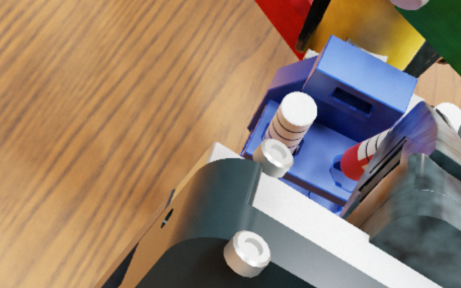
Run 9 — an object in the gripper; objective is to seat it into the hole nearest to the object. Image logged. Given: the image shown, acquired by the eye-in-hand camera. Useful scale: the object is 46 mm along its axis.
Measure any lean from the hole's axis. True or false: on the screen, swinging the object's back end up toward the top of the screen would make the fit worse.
False

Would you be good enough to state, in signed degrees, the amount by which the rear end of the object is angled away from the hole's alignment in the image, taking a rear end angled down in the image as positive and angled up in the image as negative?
+7°

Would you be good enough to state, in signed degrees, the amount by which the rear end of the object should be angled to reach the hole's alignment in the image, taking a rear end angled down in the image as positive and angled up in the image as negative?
-7°

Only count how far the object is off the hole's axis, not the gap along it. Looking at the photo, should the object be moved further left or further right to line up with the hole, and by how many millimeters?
Further right, 2.3 mm

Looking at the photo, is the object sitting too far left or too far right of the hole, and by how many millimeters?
Too far left, 2.3 mm

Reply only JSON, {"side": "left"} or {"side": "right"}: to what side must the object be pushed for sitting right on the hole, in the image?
{"side": "right"}

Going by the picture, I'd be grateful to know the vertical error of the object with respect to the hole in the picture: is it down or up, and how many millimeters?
Down, 1.9 mm

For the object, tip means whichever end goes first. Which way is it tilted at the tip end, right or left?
left

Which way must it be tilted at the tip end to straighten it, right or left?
right

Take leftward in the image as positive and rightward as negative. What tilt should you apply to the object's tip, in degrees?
-9°
